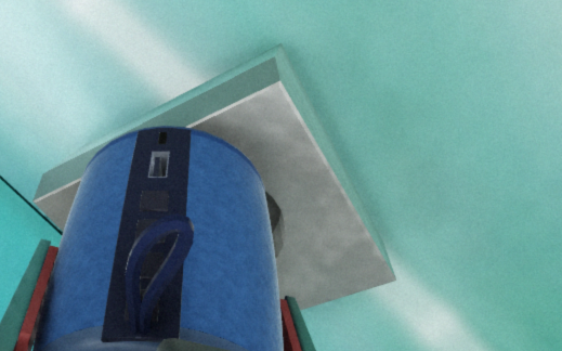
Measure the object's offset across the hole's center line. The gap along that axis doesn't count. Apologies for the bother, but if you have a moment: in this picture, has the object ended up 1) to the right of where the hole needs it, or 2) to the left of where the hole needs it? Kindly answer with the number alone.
2
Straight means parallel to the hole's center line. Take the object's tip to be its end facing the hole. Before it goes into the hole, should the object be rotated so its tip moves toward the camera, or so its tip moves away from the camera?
It should be rotated so its tip moves away from the camera.
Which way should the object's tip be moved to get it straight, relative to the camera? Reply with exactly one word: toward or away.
away
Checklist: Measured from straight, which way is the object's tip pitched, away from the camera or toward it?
The tip is pitched 3° toward the camera.
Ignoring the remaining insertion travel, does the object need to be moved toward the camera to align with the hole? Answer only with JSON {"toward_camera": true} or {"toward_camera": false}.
{"toward_camera": false}
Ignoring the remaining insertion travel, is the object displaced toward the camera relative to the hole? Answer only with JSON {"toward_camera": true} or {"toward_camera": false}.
{"toward_camera": true}
